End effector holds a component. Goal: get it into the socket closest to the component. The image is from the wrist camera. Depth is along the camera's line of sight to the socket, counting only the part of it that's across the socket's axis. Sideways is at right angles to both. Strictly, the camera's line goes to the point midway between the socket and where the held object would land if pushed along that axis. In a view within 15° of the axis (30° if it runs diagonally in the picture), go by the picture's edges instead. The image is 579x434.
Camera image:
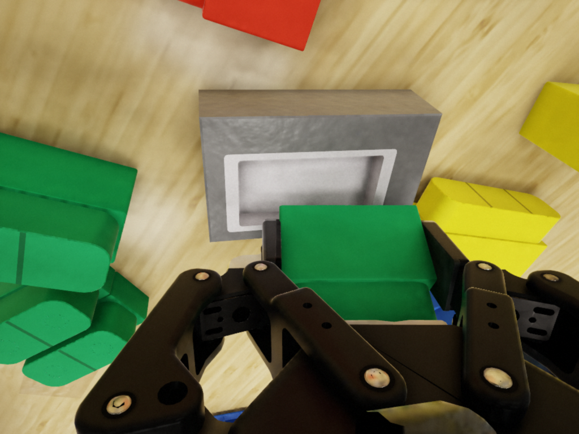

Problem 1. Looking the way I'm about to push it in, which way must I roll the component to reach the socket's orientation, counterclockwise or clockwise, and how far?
Clockwise, 4°.

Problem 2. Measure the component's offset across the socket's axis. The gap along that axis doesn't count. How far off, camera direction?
19 mm too far from the camera.

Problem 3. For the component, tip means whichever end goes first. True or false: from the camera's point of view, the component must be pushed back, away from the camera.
False

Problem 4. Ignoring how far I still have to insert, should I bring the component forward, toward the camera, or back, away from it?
I should bring it forward.

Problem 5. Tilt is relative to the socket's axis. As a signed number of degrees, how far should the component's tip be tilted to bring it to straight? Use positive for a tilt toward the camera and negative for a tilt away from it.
-10°

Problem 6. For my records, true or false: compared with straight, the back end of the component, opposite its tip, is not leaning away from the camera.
False

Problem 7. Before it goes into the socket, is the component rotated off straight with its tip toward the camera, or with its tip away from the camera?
It's rotated with its tip toward the camera.

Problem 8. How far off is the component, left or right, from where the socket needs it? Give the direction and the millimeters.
8 mm right

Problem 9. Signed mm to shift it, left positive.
8 mm

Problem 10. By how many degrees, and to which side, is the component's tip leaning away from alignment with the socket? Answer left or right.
15 degrees, right

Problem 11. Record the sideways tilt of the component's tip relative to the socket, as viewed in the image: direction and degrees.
Right, 15°

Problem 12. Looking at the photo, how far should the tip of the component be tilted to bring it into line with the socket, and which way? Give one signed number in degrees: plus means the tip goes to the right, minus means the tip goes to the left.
-15°
